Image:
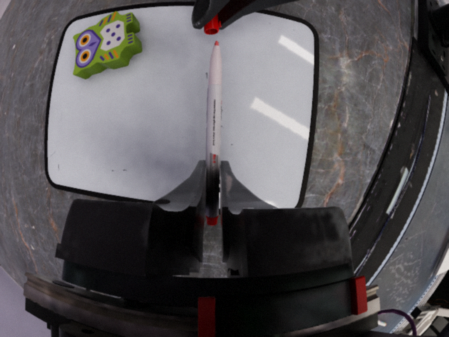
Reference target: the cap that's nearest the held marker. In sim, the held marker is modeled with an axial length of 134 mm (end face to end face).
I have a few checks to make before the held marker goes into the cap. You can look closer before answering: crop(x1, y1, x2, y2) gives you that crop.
crop(150, 0, 250, 100)
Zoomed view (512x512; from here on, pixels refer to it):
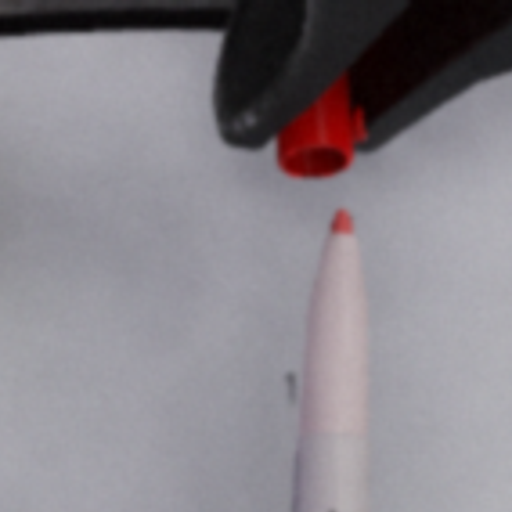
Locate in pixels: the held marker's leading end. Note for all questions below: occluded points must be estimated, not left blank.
(342, 210)
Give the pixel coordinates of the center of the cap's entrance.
(315, 162)
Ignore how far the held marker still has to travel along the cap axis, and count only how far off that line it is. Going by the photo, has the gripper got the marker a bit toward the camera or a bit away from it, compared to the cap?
A bit toward the camera, 3.8 mm.
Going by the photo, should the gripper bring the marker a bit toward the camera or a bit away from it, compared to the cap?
A bit away from the camera, 3.8 mm.
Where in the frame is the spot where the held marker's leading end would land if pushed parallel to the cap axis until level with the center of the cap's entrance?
(337, 147)
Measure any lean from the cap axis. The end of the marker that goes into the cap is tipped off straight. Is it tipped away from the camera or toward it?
toward
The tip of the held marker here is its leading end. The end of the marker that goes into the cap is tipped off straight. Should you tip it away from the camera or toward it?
away
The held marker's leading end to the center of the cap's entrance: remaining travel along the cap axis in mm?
10.2 mm
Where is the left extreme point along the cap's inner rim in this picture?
(283, 165)
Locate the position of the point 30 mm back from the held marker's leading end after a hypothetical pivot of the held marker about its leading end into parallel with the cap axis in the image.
(359, 415)
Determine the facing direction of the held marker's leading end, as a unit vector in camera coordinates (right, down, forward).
[0.03, -0.97, -0.25]
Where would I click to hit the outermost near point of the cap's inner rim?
(314, 147)
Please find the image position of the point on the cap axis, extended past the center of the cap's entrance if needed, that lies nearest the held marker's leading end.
(320, 223)
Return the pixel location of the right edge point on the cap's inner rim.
(347, 159)
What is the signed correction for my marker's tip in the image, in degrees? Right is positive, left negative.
-6°
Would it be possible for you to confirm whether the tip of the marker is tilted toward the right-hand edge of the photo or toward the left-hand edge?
It is tilted toward the right-hand edge.
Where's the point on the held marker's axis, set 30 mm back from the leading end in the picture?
(334, 419)
